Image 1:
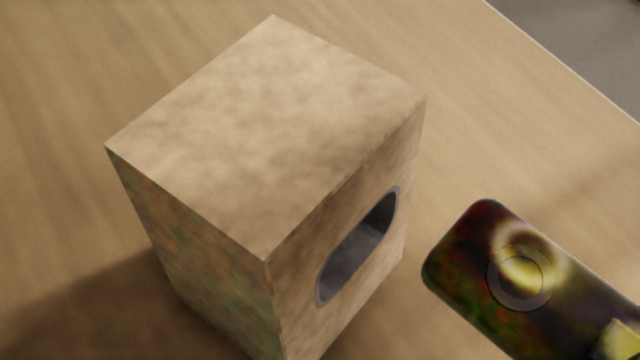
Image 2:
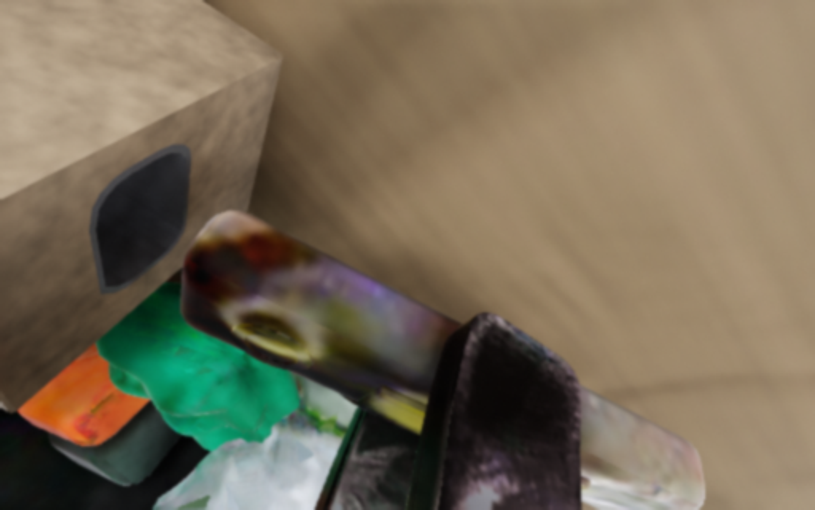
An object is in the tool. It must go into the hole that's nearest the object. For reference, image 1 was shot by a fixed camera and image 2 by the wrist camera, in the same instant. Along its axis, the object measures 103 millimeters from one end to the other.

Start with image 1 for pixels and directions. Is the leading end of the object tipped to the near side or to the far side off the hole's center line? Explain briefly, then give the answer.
If it were straight, the object would be seen about 80° from end-on
It's seen about 86° from end-on
Its back end leans 86 - 80 = 6° to the far side, so its leading end points to the near side
Answer: near side
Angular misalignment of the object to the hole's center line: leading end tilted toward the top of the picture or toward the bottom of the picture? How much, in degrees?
up, 7°
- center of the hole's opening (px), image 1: [359, 246]
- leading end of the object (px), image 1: [447, 232]
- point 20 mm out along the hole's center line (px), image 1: [429, 292]
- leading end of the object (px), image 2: [194, 261]
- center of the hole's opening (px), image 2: [146, 223]
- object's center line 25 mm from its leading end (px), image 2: [330, 326]
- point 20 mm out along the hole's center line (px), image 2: [234, 278]
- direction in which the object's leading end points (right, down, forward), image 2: [-0.86, -0.46, -0.20]
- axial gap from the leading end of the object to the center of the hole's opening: 16.5 mm
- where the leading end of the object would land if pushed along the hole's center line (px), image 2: [106, 206]
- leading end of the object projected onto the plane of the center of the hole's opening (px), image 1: [388, 196]
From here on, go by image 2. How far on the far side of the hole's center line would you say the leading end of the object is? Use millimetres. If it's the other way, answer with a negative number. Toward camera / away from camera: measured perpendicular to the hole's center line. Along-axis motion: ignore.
-13.9
